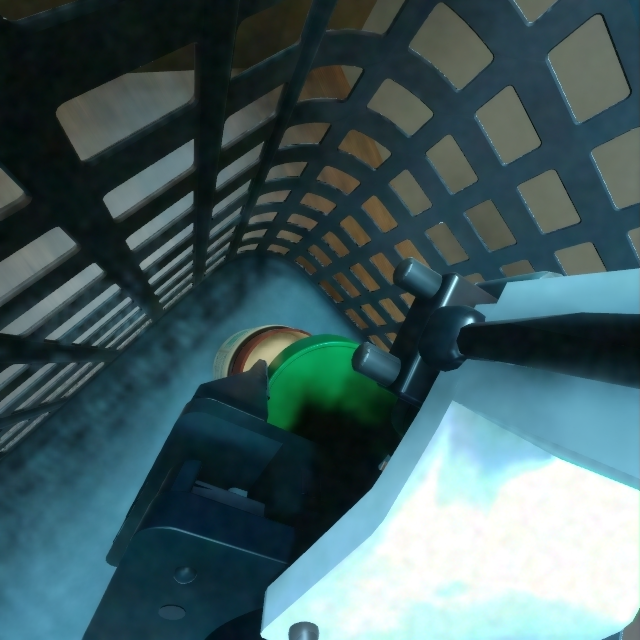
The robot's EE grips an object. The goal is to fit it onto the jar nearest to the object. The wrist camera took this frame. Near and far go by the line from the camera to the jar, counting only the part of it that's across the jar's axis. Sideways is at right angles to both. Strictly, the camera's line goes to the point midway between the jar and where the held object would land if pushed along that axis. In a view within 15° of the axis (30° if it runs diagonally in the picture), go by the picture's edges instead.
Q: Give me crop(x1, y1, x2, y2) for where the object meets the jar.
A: crop(180, 230, 460, 510)
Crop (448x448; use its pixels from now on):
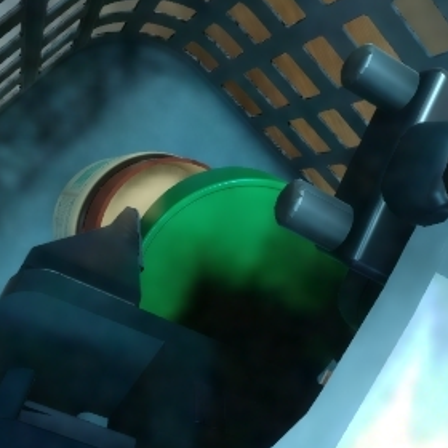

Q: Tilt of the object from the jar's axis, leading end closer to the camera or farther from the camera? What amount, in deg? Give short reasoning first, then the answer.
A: Leading end at (230, 270)
20 mm back along its center line: (246, 296)
If it were straight, that would be at (265, 283)
The difference has a component of 12.7 px closer to the camera
At about 3.08 px/mm, that's 12.7 / 3.08 = 4.1 mm
Its tail end leans asin(4.1 / 20) = 12° that way, so its leading end points farther from the camera
So: 12° farther

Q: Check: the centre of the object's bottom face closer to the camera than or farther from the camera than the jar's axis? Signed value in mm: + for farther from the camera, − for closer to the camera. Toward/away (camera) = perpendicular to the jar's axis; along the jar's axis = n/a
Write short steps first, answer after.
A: Leading end at (230, 270), jar at (176, 238)
Gap along the axis ≈ 28.4 mm
Pushed straight on, it lands at (194, 257)
Its miss has a component of 23.1 px farther from the camera
Scale that way ≈ 2.49 px/mm
Offset = 23.1 / 2.49 = 9.3 mm
So: 9.3

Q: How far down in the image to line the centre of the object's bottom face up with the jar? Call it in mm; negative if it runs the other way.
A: -4.5

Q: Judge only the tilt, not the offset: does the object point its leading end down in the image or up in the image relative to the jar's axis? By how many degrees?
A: 14° up

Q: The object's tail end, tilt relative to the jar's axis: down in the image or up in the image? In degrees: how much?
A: 14° down

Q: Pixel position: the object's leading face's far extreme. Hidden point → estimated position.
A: (319, 305)

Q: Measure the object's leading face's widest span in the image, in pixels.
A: 212

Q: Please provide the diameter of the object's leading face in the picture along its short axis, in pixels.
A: 197

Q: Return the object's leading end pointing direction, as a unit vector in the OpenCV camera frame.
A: [-0.20, -0.07, 0.98]

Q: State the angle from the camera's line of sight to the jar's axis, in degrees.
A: 23

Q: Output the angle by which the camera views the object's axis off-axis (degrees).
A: 23

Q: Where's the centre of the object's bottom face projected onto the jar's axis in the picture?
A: (210, 248)
